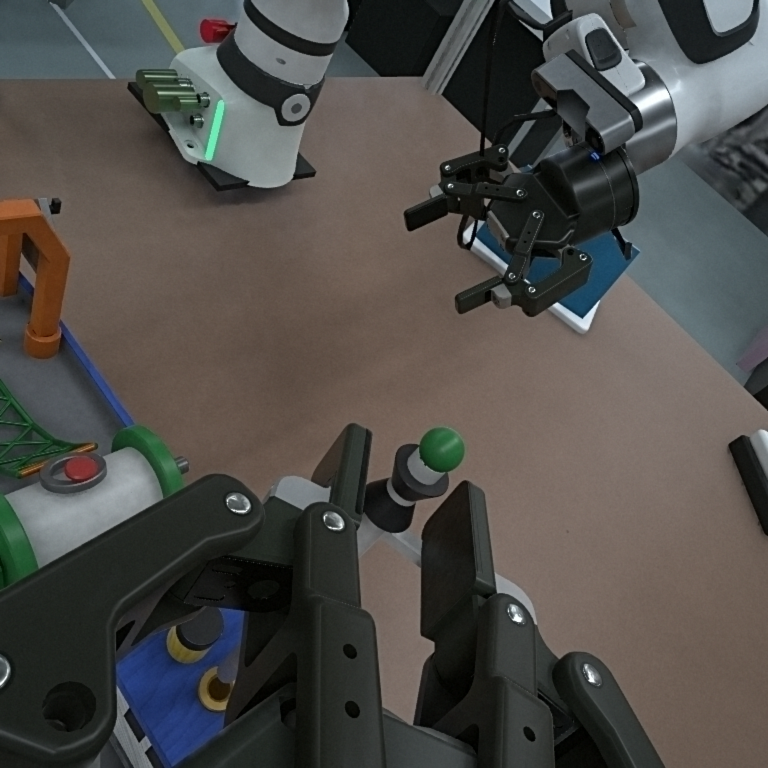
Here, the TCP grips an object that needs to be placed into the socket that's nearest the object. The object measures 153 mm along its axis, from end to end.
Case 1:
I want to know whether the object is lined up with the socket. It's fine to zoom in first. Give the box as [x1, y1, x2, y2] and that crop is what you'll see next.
[170, 630, 270, 730]
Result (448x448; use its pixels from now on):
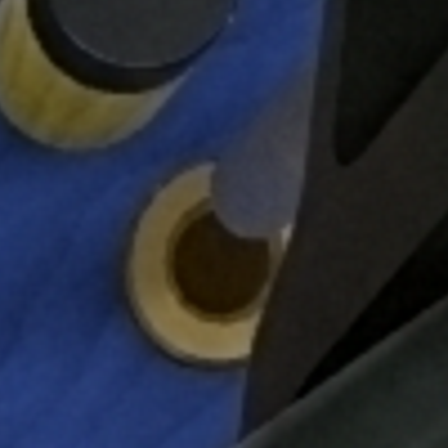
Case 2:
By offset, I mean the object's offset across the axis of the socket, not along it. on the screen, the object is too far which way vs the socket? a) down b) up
b
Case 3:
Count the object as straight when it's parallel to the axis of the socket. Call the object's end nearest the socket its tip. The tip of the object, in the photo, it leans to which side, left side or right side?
left
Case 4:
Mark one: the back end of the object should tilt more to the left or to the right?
left
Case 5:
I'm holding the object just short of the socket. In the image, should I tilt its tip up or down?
Up
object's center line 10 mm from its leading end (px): (291, 152)
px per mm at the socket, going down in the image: 12.4
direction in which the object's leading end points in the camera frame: [-0.50, 0.63, 0.60]
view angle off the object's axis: 27°
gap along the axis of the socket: 12 mm
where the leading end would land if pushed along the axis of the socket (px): (207, 239)
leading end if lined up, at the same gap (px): (266, 217)
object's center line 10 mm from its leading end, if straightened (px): (283, 160)
